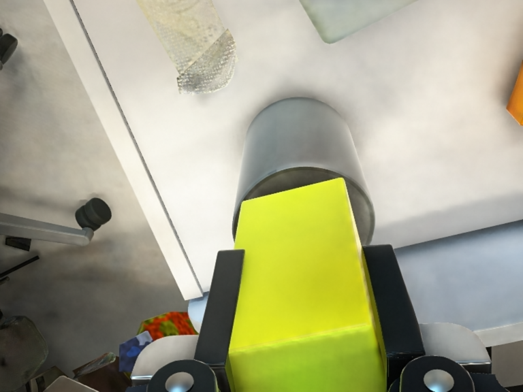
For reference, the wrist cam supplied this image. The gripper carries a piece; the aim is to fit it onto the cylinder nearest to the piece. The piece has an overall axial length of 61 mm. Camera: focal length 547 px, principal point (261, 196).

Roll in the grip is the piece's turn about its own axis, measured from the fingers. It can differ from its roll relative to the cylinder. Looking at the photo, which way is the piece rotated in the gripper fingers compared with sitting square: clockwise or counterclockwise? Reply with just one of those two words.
counterclockwise

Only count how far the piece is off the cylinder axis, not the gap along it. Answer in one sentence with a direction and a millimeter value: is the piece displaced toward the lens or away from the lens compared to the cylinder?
It is displaced 3.6 mm toward the lens.

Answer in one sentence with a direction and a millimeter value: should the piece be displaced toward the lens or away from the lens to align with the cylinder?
It should be displaced 3.6 mm away from the lens.

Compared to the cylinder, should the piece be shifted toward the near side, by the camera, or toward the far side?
Toward the far side, 3.6 mm.
